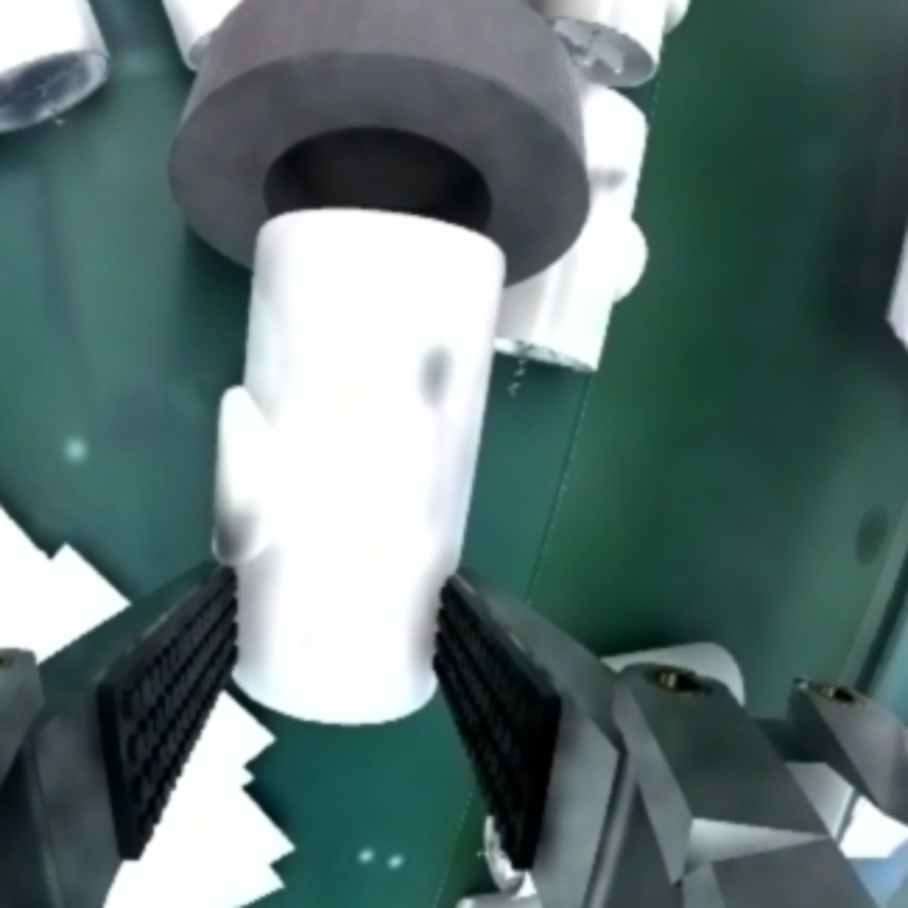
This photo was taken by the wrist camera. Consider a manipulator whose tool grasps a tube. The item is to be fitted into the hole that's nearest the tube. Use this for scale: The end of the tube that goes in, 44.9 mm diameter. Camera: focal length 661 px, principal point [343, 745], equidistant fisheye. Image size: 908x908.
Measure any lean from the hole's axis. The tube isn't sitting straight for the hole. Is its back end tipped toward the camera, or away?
Away

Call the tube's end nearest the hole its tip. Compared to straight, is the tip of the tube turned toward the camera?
Yes

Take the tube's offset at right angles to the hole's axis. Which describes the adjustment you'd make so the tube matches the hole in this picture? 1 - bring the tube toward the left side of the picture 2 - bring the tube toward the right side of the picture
1

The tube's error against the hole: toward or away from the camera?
Toward

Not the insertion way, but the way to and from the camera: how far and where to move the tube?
7.8 mm farther from the camera

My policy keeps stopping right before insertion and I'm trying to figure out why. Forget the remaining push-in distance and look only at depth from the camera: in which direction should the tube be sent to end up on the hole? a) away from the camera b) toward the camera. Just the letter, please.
a
